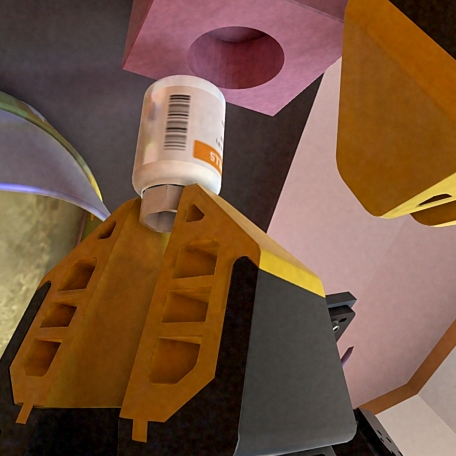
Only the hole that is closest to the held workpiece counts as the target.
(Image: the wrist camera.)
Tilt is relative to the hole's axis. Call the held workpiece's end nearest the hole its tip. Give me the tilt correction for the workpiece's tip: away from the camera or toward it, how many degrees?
Toward the camera, 4°
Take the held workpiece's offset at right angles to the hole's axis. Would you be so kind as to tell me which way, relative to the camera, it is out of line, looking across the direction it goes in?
Away from the camera
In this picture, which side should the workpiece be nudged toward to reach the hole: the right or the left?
It should be nudged toward the right.
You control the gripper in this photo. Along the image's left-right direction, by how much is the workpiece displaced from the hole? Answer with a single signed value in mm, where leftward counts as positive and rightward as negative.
+14.5 mm
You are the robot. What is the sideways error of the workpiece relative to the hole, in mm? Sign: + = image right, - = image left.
-14.5 mm
